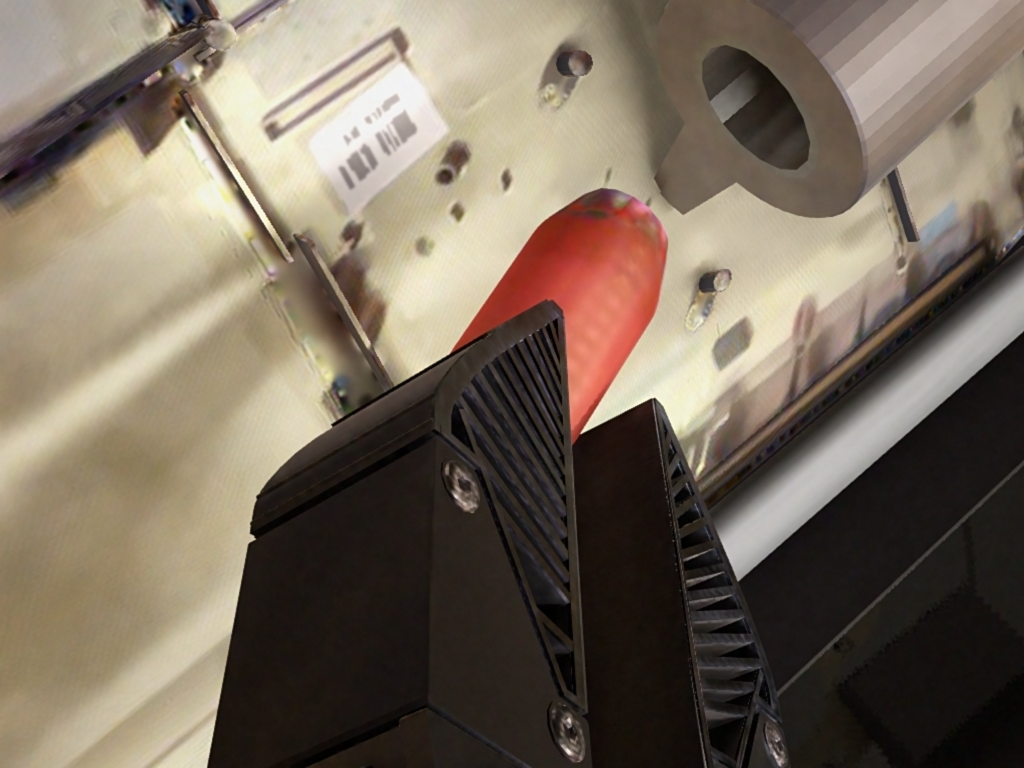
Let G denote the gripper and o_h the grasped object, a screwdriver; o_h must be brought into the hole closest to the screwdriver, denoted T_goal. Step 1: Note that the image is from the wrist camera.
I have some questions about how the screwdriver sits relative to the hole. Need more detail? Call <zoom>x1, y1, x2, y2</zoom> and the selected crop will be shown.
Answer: <zoom>500, 0, 960, 460</zoom>
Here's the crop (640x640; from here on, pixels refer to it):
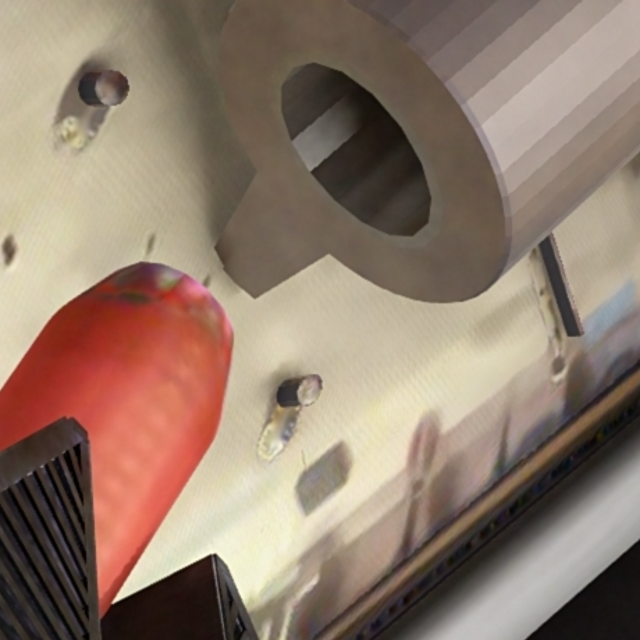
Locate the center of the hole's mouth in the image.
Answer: (353, 152)
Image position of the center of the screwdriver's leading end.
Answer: (184, 296)
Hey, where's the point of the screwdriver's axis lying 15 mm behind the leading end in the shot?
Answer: (118, 396)
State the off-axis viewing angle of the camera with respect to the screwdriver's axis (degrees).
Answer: 63
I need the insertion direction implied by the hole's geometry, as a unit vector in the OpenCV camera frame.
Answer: [0.73, -0.65, 0.21]
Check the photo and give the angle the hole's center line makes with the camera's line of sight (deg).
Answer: 60
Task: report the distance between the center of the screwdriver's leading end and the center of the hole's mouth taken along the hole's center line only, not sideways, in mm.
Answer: 31
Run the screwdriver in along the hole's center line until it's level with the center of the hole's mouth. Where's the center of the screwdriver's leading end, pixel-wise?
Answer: (364, 141)
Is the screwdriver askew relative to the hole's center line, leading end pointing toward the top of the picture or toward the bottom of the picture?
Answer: Up
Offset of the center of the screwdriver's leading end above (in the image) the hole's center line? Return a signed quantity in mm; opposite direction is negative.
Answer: 0
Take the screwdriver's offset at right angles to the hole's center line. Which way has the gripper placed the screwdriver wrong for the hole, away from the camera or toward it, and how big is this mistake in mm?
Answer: Toward the camera, 4 mm.
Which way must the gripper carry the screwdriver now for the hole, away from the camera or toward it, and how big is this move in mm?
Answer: Away from the camera, 4 mm.
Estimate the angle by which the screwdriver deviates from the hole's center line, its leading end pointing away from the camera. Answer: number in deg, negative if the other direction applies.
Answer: 5
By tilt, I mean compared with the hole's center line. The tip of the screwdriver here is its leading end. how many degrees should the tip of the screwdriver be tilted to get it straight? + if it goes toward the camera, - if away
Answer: +5°
